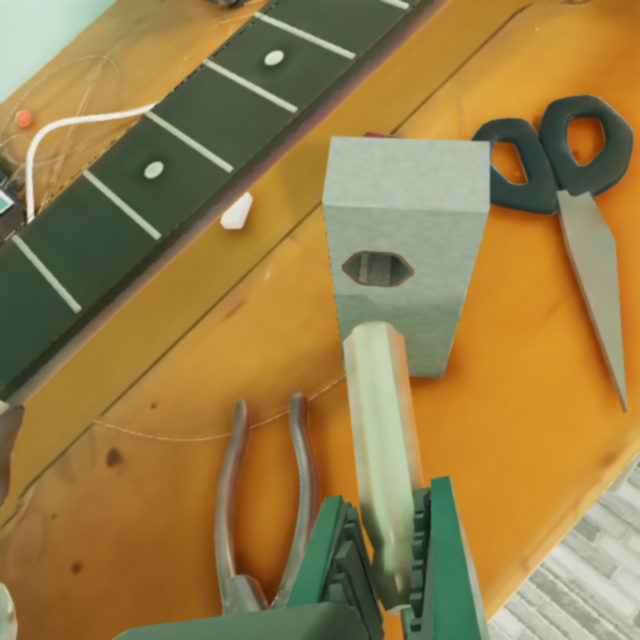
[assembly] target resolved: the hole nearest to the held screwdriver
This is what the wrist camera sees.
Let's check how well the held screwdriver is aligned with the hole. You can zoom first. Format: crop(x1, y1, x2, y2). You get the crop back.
crop(180, 130, 520, 470)
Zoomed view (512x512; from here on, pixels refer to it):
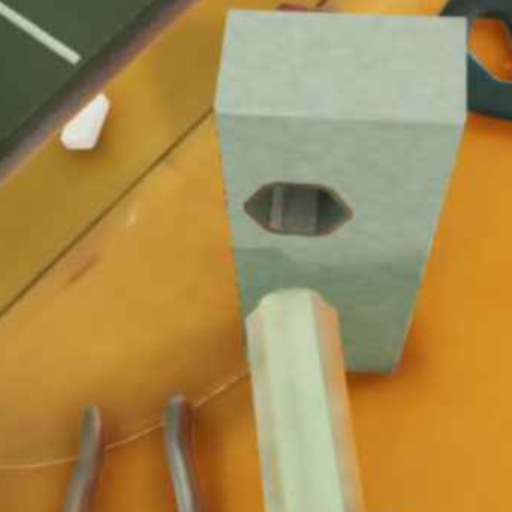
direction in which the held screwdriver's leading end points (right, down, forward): [-0.06, -0.79, 0.61]
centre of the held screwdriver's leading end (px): (289, 303)
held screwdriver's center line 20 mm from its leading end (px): (302, 402)
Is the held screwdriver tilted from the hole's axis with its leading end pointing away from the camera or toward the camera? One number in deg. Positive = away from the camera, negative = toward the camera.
12
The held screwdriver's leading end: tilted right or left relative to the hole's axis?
left
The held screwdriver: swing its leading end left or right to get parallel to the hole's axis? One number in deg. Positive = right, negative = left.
10
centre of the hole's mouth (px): (297, 210)
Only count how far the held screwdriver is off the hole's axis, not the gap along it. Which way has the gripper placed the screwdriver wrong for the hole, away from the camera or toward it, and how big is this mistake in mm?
Toward the camera, 2 mm.
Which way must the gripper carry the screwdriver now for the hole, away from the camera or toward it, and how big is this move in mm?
Away from the camera, 2 mm.
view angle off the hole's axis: 59 degrees
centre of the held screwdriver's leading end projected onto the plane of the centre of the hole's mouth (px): (298, 205)
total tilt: 16 degrees
